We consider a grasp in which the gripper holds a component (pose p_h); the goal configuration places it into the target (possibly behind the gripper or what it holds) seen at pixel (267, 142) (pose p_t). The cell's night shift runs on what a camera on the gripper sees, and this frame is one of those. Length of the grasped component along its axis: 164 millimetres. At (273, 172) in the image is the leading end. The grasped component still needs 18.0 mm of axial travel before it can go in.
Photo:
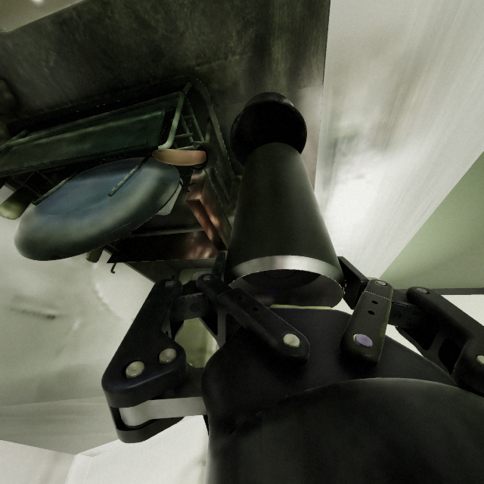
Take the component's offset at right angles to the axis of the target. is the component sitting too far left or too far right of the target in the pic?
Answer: too far right
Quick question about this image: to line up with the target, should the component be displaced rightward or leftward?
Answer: It should be displaced leftward.
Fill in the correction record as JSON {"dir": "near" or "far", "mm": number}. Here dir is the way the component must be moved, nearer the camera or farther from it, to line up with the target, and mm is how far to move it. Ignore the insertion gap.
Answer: {"dir": "near", "mm": 27.5}
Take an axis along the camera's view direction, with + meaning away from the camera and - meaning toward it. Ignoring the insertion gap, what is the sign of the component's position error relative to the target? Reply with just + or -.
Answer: +
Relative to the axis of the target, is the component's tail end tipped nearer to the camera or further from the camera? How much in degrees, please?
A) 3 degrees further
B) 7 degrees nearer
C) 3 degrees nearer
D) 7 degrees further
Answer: B
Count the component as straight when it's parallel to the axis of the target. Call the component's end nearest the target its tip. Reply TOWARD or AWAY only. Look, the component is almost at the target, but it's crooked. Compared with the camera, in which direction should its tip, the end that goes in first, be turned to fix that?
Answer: TOWARD
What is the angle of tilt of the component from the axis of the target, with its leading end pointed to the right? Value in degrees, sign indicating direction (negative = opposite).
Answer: -1
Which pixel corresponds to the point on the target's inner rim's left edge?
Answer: (231, 145)
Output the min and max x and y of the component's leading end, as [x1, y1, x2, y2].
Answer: [243, 142, 303, 196]
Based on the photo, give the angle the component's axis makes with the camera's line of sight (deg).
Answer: 31
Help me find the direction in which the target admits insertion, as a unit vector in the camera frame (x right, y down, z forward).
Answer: [0.06, -0.84, 0.54]
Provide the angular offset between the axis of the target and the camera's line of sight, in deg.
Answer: 31
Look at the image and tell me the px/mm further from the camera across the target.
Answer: 0.8
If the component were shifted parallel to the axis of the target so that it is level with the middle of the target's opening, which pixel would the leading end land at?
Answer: (272, 162)
